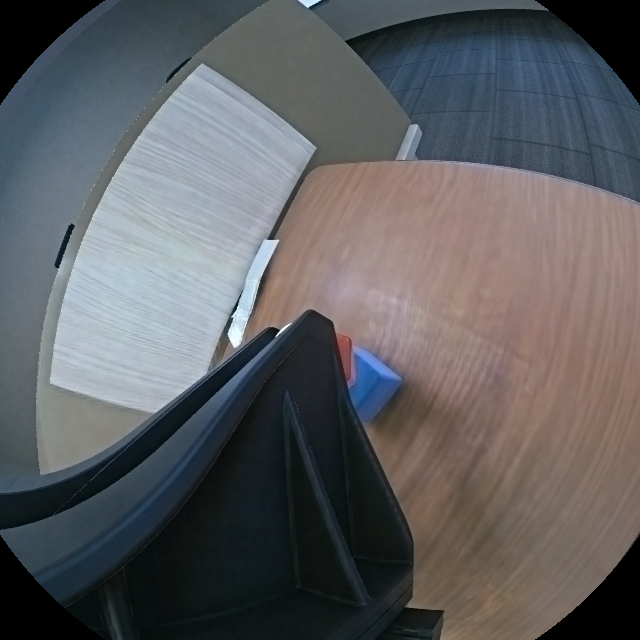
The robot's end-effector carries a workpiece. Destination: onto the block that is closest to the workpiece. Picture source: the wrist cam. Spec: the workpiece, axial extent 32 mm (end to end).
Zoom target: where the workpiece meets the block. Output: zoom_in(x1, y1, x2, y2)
zoom_in(250, 270, 460, 480)
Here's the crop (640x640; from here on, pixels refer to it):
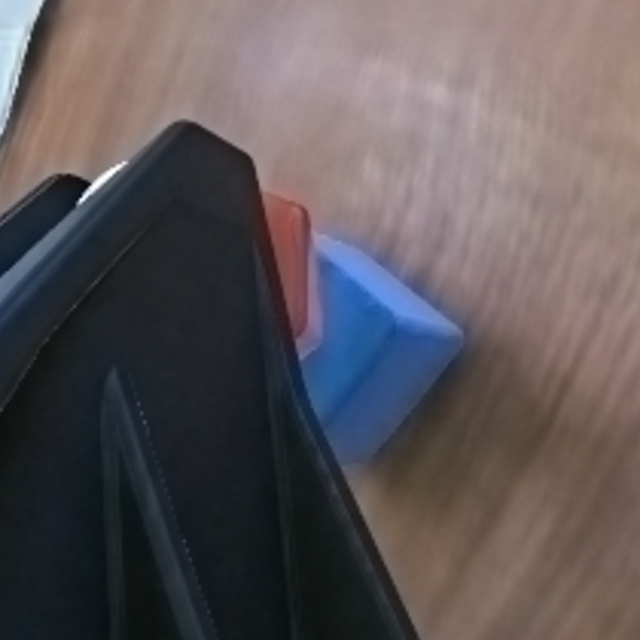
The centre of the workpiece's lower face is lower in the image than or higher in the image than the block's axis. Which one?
Higher
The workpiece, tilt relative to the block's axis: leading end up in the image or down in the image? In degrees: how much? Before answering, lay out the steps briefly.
Leading end at [278, 323]
10 mm back along its center line: [235, 298]
If it were straight, that would be at [236, 315]
The difference has a component of 16.8 px up in the image
At about 8.09 px/mm, that's 16.8 / 8.09 = 2.1 mm
Its rear end leans asin(2.1 / 10) = 12° that way, so its leading end points down in the image
So: 12° down
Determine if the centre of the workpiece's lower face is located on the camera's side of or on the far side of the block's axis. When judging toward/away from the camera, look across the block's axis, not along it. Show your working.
Leading end at [278, 323], block at [272, 344]
Gap along the axis ≈ 11.1 mm
Pushed straight on, it lands at [318, 330]
Its miss has a component of 42.3 px towards the camera
Scale that way ≈ 5.89 px/mm
Offset = 42.3 / 5.89 = 7.2 mm
So: Camera's side
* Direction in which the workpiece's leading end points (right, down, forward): [0.59, 0.46, 0.66]
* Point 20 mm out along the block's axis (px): [191, 332]
